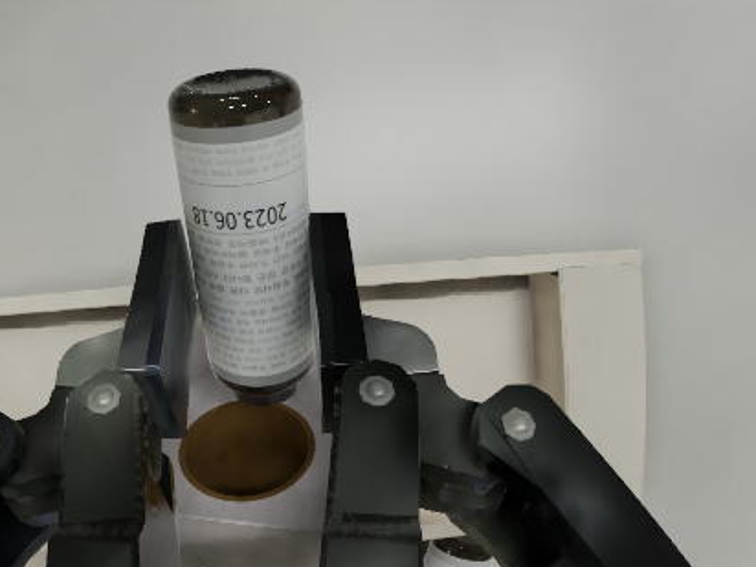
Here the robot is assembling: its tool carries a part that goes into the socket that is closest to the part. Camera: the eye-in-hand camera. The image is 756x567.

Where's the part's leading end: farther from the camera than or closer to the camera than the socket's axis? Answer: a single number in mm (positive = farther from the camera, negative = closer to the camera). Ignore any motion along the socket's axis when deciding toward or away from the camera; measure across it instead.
+8.2
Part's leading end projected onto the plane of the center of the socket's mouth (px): (269, 418)
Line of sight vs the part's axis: 48°
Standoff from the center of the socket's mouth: 12.1 mm

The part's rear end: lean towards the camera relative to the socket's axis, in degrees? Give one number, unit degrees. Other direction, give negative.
0
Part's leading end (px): (264, 381)
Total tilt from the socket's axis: 1°
